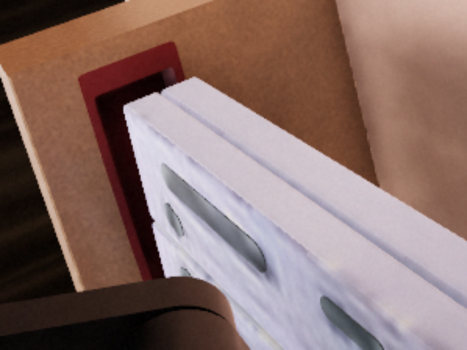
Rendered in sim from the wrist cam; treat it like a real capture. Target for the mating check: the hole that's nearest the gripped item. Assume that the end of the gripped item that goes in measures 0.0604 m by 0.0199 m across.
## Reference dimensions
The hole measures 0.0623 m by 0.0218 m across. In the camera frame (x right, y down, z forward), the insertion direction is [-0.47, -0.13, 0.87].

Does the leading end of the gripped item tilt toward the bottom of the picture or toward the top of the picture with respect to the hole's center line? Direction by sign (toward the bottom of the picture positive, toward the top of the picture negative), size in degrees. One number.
-3
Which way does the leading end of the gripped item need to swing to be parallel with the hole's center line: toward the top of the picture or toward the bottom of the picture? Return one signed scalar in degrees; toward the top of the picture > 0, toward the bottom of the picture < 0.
-3
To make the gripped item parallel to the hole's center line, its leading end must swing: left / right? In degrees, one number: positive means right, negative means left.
7
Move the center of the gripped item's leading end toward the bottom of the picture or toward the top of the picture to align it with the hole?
Down
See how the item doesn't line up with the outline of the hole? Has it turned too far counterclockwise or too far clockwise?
clockwise
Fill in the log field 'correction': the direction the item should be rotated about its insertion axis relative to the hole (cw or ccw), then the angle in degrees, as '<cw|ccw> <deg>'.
ccw 2
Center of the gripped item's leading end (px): x=183, y=197
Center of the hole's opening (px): x=166, y=188
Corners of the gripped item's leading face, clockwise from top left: x=120, y=104, x=195, y=74, x=239, y=278, x=173, y=314
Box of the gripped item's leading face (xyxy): [120, 74, 239, 314]
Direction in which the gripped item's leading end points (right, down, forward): [-0.56, -0.17, 0.81]
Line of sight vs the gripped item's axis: 35°
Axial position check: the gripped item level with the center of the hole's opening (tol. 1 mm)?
No
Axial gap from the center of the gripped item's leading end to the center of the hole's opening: 14.9 mm
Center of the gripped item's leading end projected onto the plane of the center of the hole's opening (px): x=165, y=176
